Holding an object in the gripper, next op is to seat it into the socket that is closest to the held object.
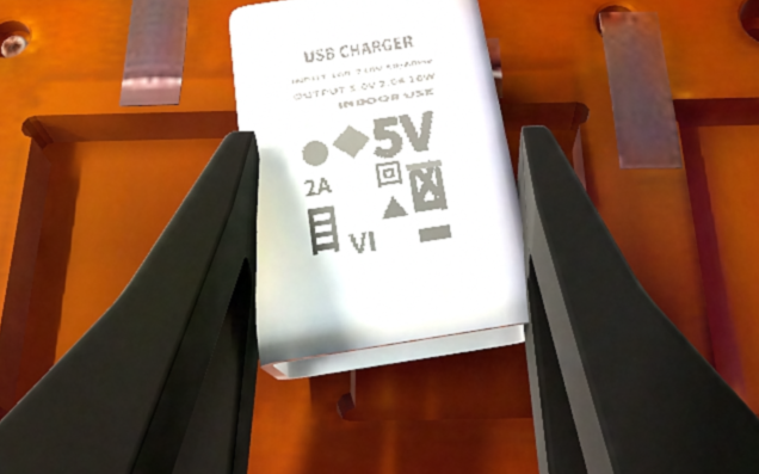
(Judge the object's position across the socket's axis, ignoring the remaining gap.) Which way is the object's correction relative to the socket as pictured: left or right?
Right
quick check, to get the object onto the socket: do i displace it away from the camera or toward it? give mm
toward the camera, 5.6 mm
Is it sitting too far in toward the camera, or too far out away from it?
Too far out away from it
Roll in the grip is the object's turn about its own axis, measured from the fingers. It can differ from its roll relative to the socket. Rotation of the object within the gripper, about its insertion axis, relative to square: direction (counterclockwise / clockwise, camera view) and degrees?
counterclockwise, 8°
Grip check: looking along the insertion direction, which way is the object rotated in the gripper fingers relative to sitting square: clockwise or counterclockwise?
Counterclockwise
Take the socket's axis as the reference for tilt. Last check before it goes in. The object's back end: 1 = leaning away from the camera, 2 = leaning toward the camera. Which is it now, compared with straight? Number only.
2
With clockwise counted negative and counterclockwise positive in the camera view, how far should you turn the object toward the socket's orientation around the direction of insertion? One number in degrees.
-8°
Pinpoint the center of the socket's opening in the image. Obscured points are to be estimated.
[470, 250]
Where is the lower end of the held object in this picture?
[381, 195]
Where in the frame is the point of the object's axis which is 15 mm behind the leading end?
[376, 169]
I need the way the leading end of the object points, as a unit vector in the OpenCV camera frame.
[0.03, 0.38, 0.93]
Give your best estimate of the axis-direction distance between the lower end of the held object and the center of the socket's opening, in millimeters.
8.0
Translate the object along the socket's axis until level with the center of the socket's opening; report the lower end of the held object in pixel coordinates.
[383, 215]
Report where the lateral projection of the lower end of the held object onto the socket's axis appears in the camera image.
[472, 231]
